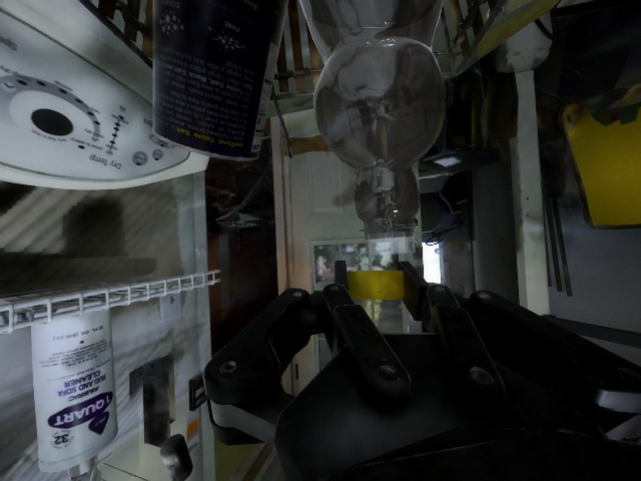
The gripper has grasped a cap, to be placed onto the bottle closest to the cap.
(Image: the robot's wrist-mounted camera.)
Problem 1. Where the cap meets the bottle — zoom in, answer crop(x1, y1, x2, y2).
crop(310, 220, 450, 360)
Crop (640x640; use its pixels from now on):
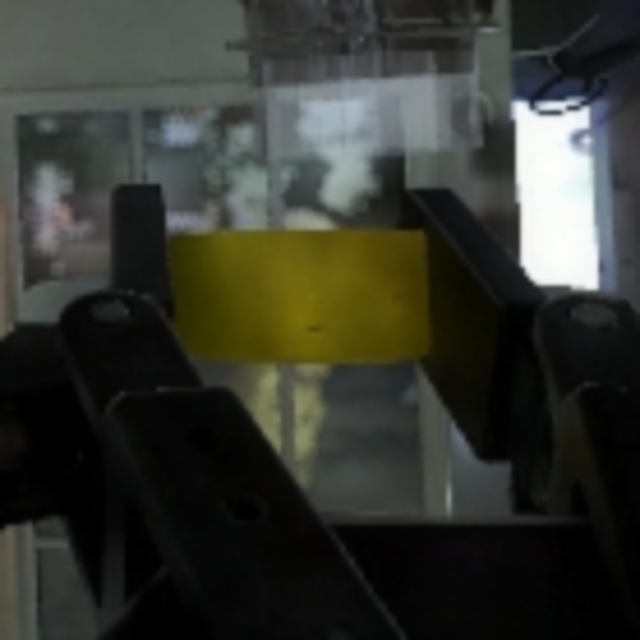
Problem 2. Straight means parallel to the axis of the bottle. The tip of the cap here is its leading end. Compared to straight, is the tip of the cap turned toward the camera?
No
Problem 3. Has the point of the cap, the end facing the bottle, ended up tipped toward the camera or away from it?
Away from it
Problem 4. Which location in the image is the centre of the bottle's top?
(364,154)
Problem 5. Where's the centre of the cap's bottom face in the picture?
(293,234)
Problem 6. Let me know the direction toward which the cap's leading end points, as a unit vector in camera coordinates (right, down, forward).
[0.00, -0.99, 0.16]
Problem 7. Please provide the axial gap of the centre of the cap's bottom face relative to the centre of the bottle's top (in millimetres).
10.7 mm
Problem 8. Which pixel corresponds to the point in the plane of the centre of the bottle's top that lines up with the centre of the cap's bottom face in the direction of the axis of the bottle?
(289,156)
